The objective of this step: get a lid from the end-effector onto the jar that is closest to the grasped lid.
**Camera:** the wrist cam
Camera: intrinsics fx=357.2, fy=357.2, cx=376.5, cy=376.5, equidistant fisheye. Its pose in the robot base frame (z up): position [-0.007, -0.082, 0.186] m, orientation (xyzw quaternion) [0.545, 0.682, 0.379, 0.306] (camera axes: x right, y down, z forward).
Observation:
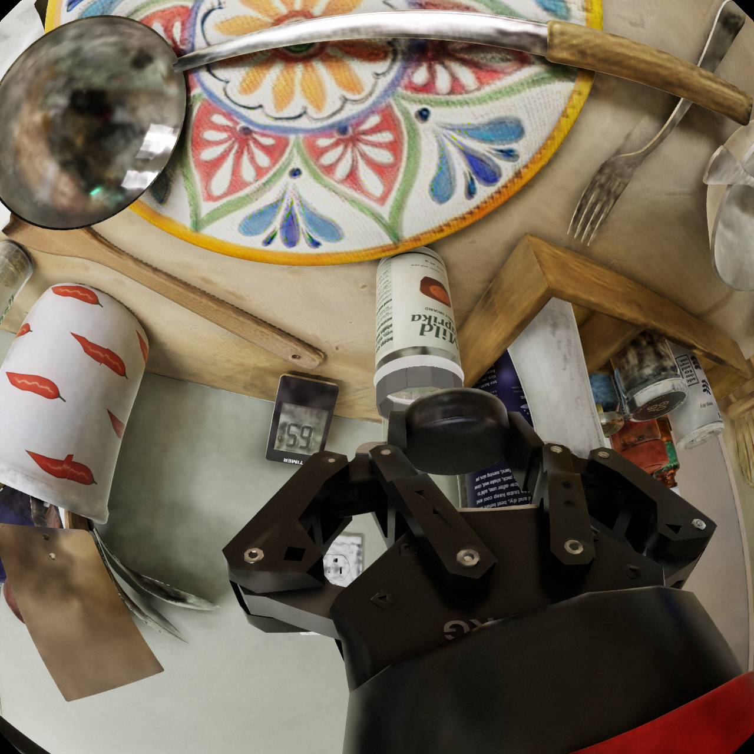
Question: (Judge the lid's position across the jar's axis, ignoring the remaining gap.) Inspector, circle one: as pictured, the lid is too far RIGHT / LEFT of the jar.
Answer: Right
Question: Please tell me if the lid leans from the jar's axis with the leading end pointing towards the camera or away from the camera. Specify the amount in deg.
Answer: Away, 11.3°
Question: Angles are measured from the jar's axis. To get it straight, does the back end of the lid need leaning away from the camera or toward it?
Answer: Away from the camera
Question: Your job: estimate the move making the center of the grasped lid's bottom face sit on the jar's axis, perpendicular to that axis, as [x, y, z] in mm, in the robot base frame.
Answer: [11.9, -12.2, 0.0]
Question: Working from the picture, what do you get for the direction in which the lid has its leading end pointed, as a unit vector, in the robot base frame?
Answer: [0.18, 0.08, -0.98]
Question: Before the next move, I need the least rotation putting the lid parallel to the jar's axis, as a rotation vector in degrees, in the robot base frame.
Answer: [-5, 10, 0]
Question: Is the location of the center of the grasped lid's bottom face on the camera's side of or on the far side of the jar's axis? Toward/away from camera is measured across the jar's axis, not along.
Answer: Camera's side
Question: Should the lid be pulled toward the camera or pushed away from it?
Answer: pushed
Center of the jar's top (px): (420, 407)
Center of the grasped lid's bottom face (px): (454, 422)
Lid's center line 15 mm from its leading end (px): (456, 449)
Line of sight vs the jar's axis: 63.4°
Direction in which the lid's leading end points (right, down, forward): [0.04, -0.73, 0.68]
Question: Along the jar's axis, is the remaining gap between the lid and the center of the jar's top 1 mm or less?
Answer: No
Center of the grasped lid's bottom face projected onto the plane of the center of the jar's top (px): (451, 399)
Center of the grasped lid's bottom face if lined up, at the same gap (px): (421, 430)
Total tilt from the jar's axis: 11.3°
